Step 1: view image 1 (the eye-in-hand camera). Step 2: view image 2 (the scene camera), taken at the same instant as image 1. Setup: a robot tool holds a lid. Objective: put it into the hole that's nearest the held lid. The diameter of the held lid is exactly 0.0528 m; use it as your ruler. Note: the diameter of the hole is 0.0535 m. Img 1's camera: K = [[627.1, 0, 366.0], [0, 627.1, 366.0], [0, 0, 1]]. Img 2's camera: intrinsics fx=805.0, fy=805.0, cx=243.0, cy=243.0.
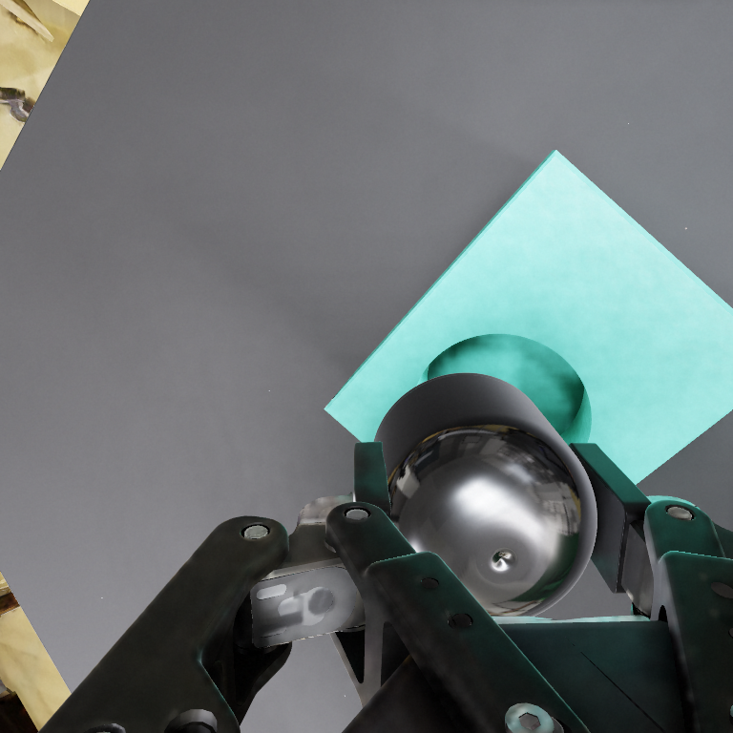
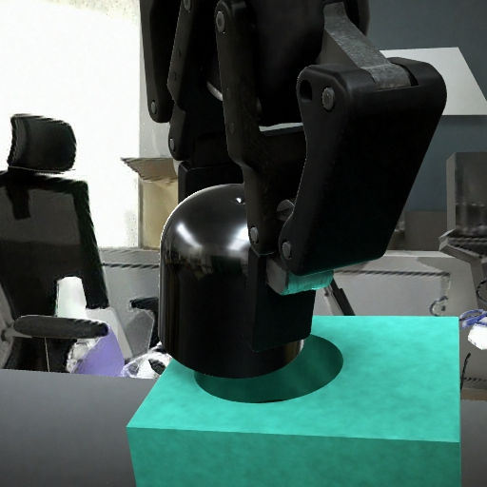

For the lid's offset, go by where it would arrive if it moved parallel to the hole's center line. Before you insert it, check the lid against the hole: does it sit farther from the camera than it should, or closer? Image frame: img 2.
Farther
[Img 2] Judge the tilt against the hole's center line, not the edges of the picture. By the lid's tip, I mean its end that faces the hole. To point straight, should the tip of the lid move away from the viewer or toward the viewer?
toward
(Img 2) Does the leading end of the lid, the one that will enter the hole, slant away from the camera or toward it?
away
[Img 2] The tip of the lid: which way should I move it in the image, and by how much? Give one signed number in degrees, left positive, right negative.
-9°
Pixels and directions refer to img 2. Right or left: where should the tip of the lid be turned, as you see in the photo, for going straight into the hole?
right
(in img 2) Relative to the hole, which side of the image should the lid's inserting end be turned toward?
Right
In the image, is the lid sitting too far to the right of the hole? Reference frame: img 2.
No
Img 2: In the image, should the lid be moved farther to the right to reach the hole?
Yes
